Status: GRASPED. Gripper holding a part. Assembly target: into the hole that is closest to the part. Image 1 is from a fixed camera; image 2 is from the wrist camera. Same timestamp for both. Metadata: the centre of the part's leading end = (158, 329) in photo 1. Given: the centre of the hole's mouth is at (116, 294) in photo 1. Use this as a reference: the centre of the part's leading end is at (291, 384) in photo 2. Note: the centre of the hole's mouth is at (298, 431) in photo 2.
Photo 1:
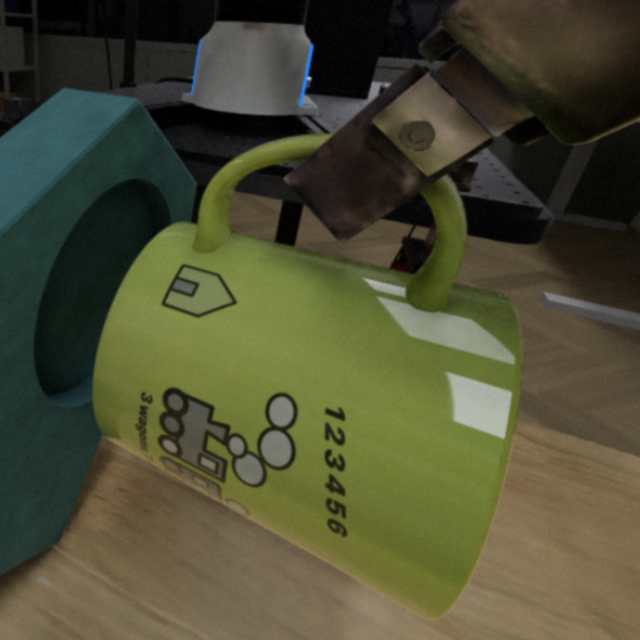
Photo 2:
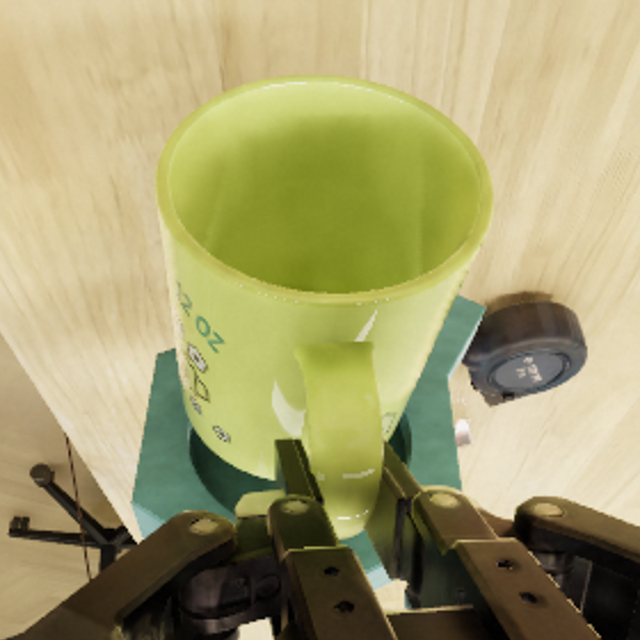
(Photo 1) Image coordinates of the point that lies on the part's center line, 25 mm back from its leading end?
(220, 353)
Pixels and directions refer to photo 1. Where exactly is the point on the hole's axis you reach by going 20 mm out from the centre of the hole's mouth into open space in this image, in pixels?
(162, 312)
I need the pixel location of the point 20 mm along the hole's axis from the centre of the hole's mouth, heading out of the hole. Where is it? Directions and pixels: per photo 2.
(303, 403)
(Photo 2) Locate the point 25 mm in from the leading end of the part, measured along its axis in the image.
(298, 344)
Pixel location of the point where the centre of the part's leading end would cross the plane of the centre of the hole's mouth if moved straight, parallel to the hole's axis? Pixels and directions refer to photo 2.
(288, 410)
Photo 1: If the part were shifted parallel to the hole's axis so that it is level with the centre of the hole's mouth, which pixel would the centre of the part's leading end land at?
(119, 313)
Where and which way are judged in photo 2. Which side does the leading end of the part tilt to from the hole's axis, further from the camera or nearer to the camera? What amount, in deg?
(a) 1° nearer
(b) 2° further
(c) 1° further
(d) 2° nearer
b
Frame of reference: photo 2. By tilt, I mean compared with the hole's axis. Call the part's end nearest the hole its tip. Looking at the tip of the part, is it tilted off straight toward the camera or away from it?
Away
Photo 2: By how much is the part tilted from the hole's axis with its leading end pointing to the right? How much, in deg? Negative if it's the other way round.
-1
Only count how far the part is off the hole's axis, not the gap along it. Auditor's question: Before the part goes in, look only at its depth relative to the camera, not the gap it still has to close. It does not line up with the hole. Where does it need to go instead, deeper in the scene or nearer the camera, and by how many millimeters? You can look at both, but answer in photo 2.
Nearer the camera, 9.5 mm
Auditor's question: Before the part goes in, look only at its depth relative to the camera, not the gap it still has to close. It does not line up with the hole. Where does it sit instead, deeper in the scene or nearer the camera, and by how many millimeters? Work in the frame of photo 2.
Deeper in the scene, 9.5 mm
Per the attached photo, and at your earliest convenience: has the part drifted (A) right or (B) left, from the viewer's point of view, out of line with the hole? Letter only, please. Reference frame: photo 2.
B
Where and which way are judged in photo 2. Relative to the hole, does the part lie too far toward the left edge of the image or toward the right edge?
It lies too far toward the left edge.
